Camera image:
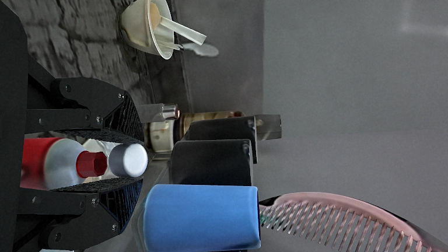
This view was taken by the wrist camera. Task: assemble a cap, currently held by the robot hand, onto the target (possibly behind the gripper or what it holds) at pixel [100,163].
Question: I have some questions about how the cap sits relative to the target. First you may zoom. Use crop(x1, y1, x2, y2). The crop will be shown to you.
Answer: crop(60, 100, 160, 200)
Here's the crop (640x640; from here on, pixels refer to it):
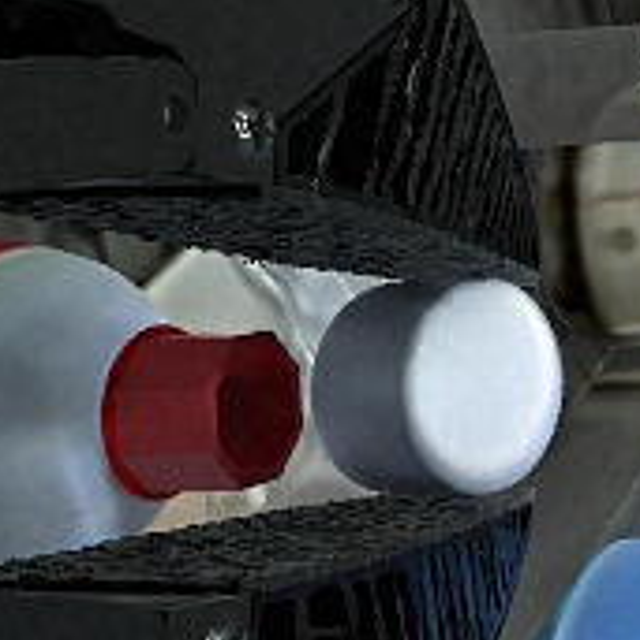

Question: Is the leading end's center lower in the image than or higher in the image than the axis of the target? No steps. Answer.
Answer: Higher

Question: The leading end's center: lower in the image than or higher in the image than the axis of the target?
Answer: Higher

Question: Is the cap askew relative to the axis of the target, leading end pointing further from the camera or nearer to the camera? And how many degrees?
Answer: Further, 17°

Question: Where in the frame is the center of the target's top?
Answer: (257, 408)

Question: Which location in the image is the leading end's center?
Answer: (390, 387)

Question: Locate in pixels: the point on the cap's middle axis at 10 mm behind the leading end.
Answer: (459, 385)

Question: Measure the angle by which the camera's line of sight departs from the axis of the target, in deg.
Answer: 56°

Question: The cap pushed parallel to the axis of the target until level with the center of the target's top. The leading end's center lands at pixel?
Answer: (257, 392)
